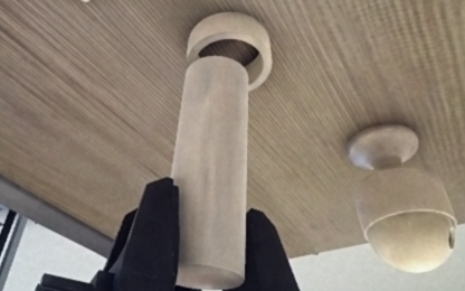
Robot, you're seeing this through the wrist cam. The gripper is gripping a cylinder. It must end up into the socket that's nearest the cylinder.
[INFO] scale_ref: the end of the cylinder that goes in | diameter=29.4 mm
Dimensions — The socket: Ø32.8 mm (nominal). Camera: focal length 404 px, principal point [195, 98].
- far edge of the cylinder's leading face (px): [217, 96]
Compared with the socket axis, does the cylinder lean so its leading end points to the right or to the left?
right
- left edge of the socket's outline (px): [194, 66]
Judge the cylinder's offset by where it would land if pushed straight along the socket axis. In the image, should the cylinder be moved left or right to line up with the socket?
Right
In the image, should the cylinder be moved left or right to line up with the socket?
Right
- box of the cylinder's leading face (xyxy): [185, 54, 248, 95]
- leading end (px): [216, 76]
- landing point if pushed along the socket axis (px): [217, 66]
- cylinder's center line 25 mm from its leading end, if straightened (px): [216, 116]
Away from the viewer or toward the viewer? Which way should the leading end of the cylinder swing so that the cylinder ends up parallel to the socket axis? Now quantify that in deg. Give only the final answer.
4.9° away
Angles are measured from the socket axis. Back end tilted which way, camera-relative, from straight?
Away from the camera.
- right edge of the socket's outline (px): [263, 66]
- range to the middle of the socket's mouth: 19.6 cm
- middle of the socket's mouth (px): [228, 66]
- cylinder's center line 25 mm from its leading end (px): [213, 119]
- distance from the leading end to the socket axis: 0.0056 m
